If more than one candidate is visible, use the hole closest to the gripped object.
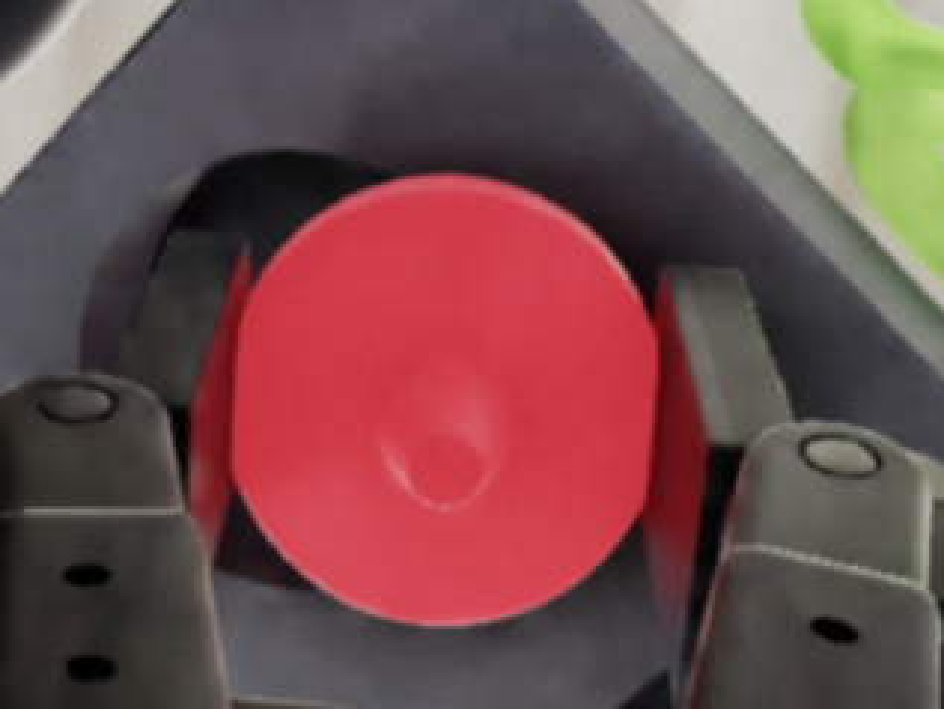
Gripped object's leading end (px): x=443, y=388
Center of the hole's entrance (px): x=293, y=376
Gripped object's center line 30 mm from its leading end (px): x=445, y=461
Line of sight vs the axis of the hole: 20 degrees
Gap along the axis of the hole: 3.9 mm
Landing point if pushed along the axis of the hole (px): x=450, y=378
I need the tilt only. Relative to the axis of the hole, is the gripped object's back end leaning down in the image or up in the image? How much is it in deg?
Up, 4 degrees
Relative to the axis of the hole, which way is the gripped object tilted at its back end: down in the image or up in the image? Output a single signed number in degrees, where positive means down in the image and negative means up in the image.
-4
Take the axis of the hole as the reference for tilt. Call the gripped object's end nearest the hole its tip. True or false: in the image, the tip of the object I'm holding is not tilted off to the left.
False
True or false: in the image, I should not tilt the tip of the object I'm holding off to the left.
True
